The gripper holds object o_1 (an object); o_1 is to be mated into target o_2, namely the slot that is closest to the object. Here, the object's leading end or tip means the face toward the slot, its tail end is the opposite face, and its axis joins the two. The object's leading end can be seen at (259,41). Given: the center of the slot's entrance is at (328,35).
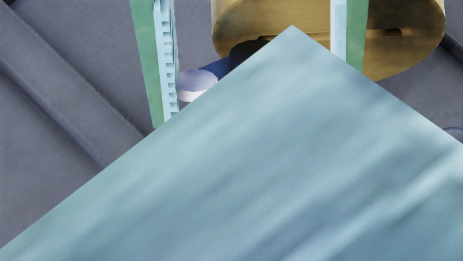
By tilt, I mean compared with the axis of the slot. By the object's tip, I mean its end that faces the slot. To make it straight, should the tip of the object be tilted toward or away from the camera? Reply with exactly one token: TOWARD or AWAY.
TOWARD
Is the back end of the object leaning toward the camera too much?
Yes
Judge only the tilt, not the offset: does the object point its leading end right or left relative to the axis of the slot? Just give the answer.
right
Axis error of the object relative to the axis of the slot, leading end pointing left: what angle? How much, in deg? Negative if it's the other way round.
-4.6
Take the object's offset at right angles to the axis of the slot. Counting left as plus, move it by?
-21 mm
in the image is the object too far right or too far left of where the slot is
too far left
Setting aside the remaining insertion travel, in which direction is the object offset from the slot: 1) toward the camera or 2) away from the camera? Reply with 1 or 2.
1
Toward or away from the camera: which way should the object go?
Away from the camera
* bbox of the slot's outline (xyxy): [255, 28, 402, 43]
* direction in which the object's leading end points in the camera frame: [0.08, -0.57, 0.82]
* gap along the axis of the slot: 3 mm
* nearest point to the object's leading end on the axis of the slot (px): (329,45)
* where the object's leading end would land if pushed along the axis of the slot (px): (258,32)
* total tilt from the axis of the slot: 29.7°
